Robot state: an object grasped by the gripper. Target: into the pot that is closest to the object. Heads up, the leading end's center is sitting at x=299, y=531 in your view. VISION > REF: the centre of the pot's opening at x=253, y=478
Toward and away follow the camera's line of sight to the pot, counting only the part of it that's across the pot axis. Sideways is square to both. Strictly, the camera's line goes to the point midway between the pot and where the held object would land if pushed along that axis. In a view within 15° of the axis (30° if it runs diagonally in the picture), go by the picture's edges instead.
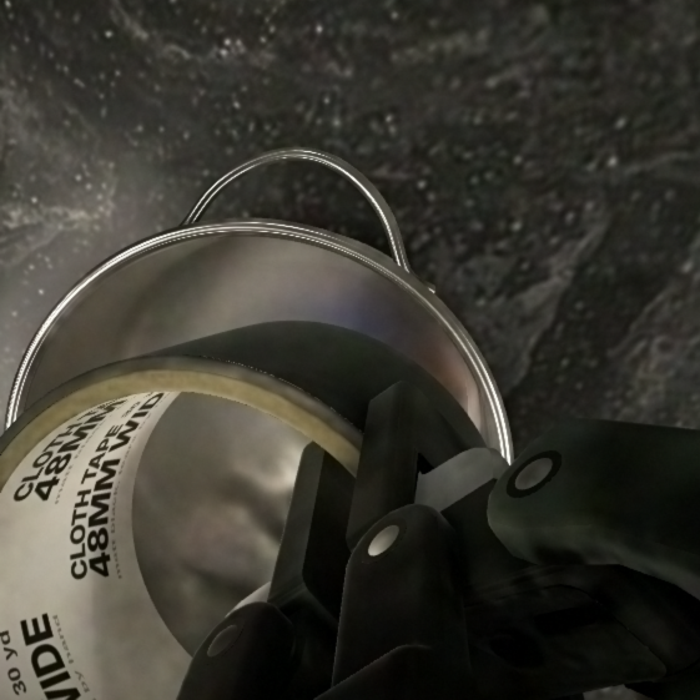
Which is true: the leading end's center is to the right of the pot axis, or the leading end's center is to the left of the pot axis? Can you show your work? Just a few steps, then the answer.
Leading end at x=299, y=531, pot at x=253, y=478
Gap along the axis ≈ 26.0 mm
Pushed straight in, it lands at x=318, y=482
Its miss has a component of 60.4 px to the right
Scale that way ≈ 4.23 px/mm
Offset = 60.4 / 4.23 = 14.3 mm
Answer: right
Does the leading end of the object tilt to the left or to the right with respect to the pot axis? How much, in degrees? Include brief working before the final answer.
Leading end at x=299, y=531
30 mm back along its center line: x=237, y=590
If it were straight, that would be at x=268, y=610
The difference has a component of 36.3 px to the left
At about 5.82 px/mm, that's 36.3 / 5.82 = 6.2 mm
Its back end leans asin(6.2 / 30) = 12° that way, so its leading end points to the right
Answer: right, 12 degrees
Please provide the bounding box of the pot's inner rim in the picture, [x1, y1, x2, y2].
[14, 232, 498, 698]
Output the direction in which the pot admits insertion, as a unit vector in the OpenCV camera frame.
[0.06, -0.18, 0.98]
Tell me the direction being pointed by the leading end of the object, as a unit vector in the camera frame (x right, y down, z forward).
[0.24, -0.07, 0.97]
